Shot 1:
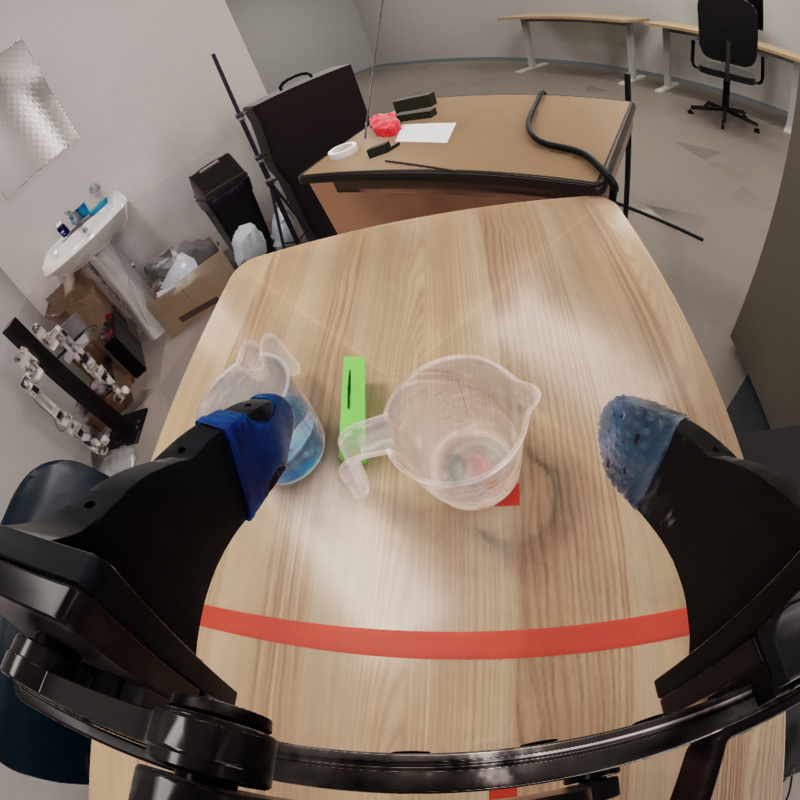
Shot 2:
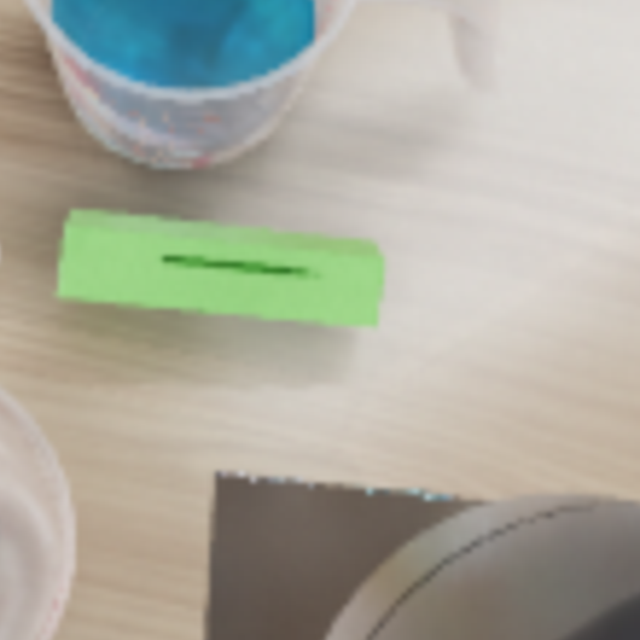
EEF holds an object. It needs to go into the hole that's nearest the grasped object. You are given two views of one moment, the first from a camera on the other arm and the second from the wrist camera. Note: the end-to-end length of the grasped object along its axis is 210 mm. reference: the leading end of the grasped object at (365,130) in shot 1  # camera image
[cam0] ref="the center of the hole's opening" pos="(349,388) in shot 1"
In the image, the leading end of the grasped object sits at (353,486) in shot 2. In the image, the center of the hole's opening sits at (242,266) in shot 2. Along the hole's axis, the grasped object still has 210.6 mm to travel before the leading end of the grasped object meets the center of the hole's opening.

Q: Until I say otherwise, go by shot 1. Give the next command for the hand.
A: Move the object 5 mm to the right and 8 mm nearer to the camera. Then slide it straight in.
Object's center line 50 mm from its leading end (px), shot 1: (375,47)
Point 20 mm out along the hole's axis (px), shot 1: (350,372)
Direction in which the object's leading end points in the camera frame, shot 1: [-0.13, 0.63, 0.76]
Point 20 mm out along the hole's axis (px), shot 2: (245,280)
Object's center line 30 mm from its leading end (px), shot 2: (372,552)
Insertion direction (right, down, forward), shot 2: [-0.11, -0.06, 0.99]
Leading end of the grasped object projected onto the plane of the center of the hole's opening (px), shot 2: (271,251)
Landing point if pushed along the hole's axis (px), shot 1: (343,381)
